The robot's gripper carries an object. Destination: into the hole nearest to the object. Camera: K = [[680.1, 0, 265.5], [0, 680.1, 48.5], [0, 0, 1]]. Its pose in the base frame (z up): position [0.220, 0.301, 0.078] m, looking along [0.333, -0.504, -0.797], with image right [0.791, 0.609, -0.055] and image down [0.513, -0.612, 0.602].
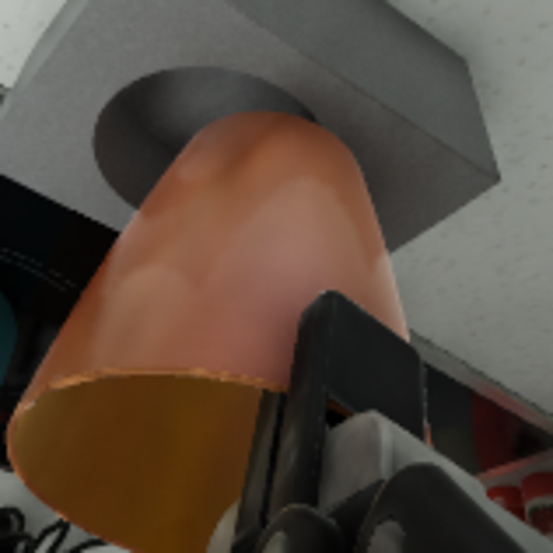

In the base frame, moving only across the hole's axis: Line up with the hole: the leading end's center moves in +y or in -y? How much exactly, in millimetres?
6.8 mm -y
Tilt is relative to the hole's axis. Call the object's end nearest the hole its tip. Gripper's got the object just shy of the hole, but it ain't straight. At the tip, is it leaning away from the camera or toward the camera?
Away
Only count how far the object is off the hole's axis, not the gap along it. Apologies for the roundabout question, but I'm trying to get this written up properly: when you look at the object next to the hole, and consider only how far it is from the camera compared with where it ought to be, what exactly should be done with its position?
Move it closer to the camera
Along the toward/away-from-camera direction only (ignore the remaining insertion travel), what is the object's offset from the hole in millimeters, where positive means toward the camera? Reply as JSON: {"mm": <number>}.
{"mm": -2.5}
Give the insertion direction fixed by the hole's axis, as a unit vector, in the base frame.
[0.00, 0.00, -1.00]
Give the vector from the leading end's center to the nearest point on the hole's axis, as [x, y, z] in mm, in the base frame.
[-15.8, -6.8, 0.0]
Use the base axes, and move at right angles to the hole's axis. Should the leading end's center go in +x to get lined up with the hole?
No
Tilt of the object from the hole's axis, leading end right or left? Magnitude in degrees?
5 degrees right
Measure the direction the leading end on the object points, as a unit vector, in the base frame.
[0.08, 0.02, -1.00]
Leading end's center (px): (271,178)
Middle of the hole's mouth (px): (211,159)
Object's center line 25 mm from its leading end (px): (258,252)
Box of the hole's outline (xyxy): [92, 66, 330, 234]
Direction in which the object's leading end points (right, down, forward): [0.13, -0.57, 0.81]
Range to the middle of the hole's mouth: 19.0 cm
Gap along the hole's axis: 2.5 mm
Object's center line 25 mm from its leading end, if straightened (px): (266,255)
